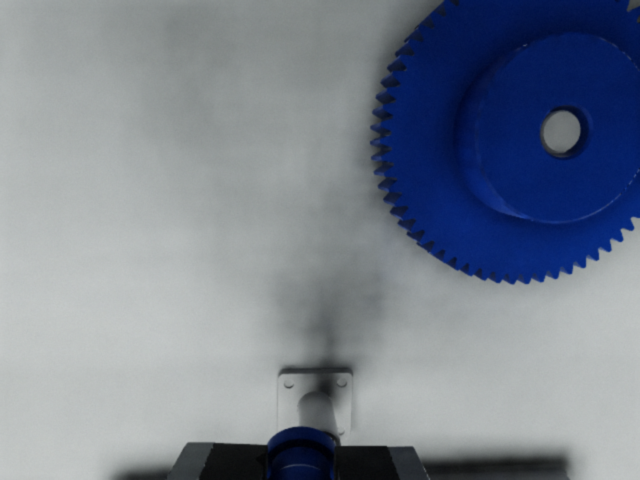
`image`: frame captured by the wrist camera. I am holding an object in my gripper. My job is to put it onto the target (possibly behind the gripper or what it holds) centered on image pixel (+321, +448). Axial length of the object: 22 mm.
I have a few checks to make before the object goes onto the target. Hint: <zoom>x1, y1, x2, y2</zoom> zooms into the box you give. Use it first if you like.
<zoom>220, 320, 380, 480</zoom>
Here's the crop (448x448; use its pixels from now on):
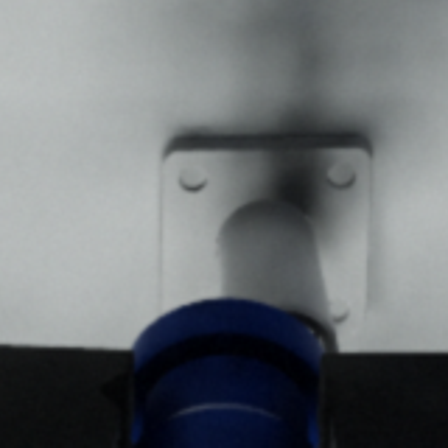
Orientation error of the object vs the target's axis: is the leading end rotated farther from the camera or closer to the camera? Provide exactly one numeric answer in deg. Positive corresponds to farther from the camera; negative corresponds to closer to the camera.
-10
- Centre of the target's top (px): (282, 359)
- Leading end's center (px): (227, 374)
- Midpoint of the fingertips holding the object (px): (224, 441)
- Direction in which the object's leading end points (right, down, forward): [-0.01, -0.35, 0.94]
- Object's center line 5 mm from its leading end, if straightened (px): (230, 422)
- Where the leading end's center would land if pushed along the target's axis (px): (226, 361)
